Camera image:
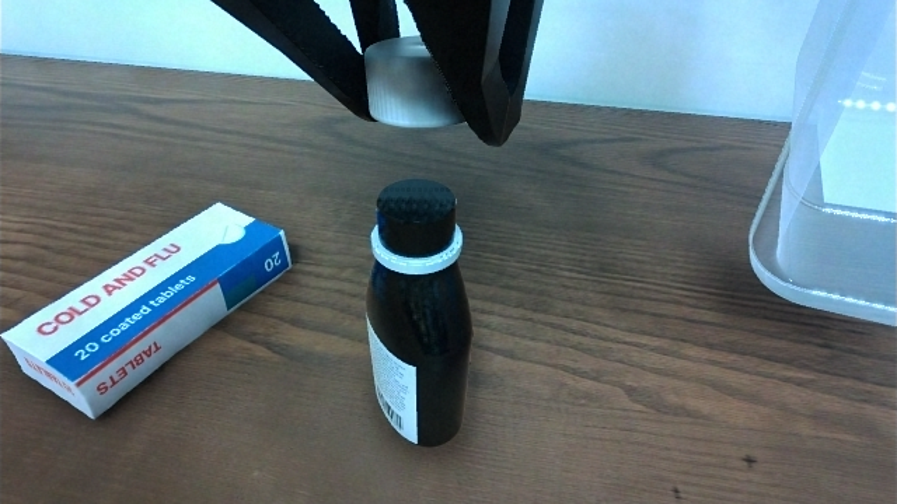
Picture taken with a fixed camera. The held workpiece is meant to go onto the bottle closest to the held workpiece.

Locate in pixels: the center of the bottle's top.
(416, 198)
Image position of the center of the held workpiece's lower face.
(428, 108)
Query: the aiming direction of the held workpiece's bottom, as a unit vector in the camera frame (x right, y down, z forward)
[0.03, 0.83, 0.55]
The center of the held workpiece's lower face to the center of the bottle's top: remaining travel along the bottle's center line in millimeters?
31.4 mm
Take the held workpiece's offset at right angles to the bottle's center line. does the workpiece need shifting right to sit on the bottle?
no
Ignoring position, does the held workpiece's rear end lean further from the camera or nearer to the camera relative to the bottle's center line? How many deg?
Further, 6°
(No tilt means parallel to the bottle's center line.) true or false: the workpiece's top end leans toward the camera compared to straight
false
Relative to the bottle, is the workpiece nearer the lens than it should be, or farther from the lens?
Nearer
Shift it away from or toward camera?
Away
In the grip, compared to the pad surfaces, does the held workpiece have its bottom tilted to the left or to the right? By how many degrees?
Right, 2°
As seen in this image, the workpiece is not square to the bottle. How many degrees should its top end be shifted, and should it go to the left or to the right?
3 degrees, to the right
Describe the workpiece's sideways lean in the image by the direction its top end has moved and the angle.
Left, 3°
